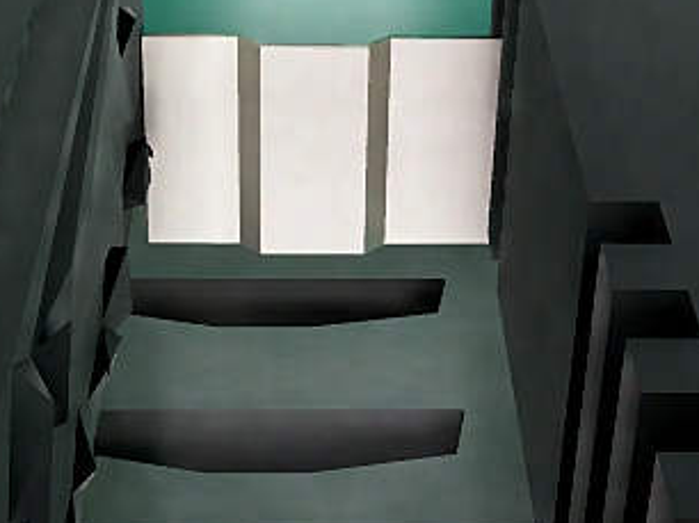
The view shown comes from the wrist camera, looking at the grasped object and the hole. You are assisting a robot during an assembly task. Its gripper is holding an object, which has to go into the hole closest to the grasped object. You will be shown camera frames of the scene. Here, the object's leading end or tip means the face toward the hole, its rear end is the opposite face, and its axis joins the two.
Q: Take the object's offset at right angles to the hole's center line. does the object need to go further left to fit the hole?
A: yes
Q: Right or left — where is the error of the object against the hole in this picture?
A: Right
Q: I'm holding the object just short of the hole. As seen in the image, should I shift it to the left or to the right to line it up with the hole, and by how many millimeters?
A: To the left, 2 mm
